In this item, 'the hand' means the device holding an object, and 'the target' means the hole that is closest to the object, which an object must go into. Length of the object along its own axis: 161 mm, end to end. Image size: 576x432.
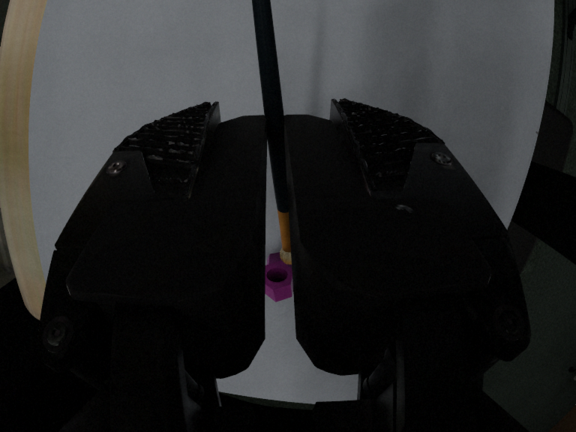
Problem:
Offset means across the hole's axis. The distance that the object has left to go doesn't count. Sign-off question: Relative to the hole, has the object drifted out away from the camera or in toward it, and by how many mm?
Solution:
In toward the camera, 2.4 mm
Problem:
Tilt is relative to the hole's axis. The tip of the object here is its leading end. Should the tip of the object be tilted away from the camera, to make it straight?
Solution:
No
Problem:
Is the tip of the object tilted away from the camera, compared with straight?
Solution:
Yes
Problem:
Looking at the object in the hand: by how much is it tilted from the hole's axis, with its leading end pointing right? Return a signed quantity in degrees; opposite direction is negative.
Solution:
1
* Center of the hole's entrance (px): (277, 274)
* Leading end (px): (290, 261)
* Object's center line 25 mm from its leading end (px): (288, 238)
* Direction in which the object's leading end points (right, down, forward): [0.07, 0.62, 0.78]
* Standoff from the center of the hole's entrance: 18.0 mm
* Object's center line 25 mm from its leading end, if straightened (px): (288, 236)
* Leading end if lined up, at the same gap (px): (274, 260)
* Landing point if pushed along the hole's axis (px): (292, 276)
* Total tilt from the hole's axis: 4°
